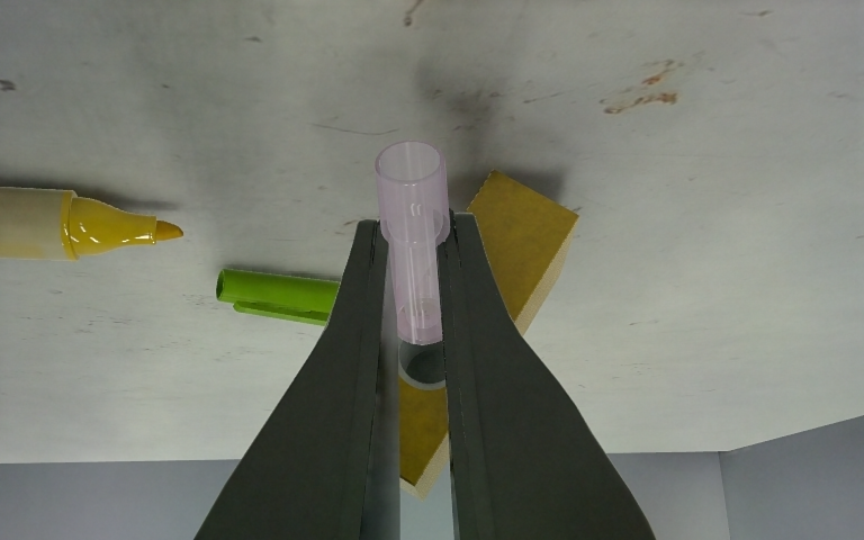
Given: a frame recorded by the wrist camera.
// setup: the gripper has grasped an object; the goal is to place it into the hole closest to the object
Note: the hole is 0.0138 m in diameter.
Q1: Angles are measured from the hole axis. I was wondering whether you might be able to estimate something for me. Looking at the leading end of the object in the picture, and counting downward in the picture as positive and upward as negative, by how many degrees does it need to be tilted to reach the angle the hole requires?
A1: -25°
